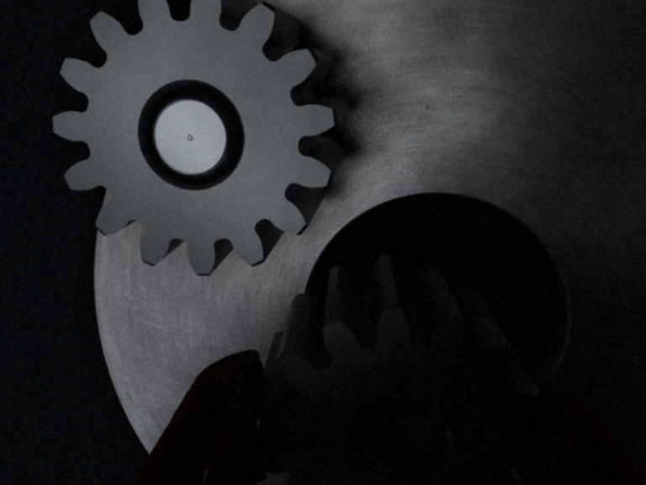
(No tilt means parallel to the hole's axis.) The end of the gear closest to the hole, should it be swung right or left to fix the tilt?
It should be swung right.

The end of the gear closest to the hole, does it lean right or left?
It leans left.

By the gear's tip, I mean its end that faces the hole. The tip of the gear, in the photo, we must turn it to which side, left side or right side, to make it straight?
right

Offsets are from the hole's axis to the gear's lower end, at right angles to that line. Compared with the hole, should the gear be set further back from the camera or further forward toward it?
Further forward

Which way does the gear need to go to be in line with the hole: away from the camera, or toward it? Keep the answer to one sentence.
It needs to go toward the camera.

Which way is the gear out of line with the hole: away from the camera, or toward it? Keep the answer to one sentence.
It is out of line away from the camera.

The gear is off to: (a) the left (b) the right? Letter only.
a

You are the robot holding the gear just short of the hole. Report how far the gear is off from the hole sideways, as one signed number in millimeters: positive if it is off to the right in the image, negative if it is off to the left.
-8.9 mm
